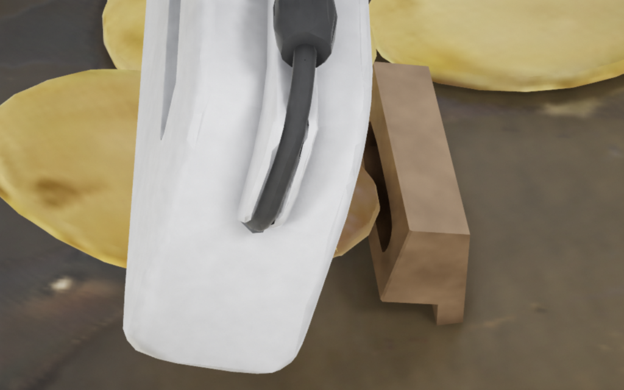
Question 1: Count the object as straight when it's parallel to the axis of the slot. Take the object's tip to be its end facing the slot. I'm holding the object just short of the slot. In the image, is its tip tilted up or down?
Down
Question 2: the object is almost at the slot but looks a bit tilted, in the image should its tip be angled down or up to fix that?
its tip should be angled up.
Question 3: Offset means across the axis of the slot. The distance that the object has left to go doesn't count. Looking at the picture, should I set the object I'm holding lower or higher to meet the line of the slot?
higher
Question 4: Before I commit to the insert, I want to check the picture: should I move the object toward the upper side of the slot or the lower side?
Move it toward the upper side in the picture.
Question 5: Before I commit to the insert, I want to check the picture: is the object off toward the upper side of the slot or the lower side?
It's off toward the lower side in the picture.
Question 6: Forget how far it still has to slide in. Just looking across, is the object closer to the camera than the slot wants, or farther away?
closer
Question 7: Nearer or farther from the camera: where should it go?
farther
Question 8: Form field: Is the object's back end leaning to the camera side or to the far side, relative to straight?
The back end leans 4° to the camera side.
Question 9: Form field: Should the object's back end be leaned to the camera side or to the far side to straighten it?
The back end should be leaned 4° to the far side.
